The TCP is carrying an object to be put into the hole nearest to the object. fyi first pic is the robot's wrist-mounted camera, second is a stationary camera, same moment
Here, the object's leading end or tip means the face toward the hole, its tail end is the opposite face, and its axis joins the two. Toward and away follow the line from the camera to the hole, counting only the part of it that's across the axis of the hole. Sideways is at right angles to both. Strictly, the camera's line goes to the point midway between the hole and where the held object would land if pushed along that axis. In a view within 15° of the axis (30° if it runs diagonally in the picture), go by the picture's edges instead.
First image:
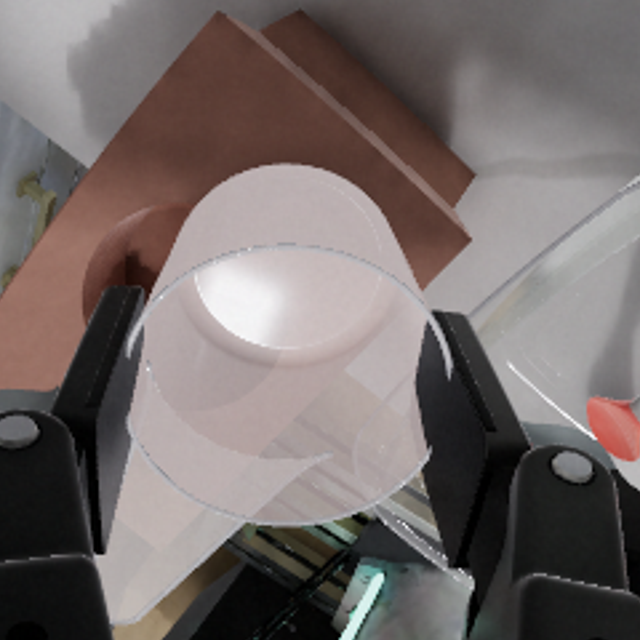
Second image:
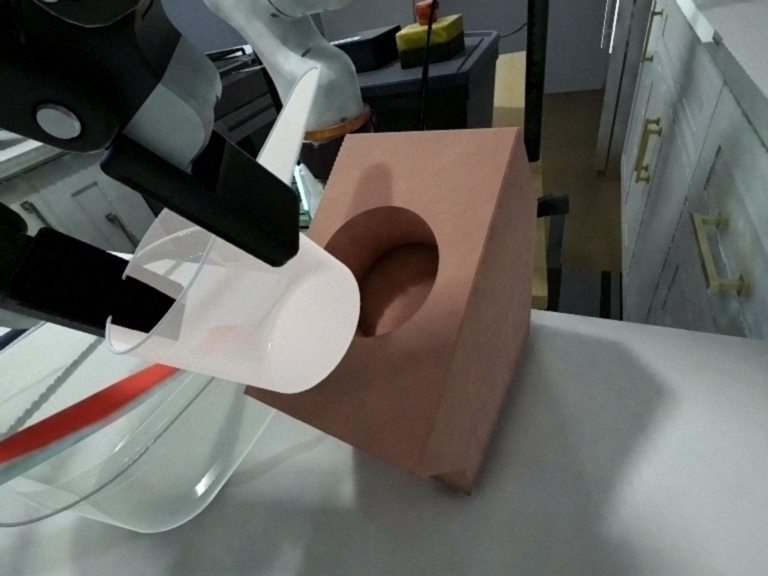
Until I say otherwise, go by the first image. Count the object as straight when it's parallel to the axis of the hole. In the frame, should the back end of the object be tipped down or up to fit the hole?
up
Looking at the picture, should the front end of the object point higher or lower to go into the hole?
lower
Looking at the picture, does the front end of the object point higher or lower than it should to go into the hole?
higher
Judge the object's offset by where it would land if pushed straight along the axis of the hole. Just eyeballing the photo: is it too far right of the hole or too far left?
It's too far right.
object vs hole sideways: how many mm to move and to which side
24 mm, left
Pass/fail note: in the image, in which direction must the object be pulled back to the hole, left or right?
Left
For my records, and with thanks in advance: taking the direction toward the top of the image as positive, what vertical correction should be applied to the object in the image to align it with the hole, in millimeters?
-11 mm
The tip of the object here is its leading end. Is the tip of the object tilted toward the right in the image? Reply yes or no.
no
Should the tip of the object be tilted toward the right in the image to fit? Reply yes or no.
yes
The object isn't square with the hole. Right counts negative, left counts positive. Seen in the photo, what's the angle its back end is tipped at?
-7°
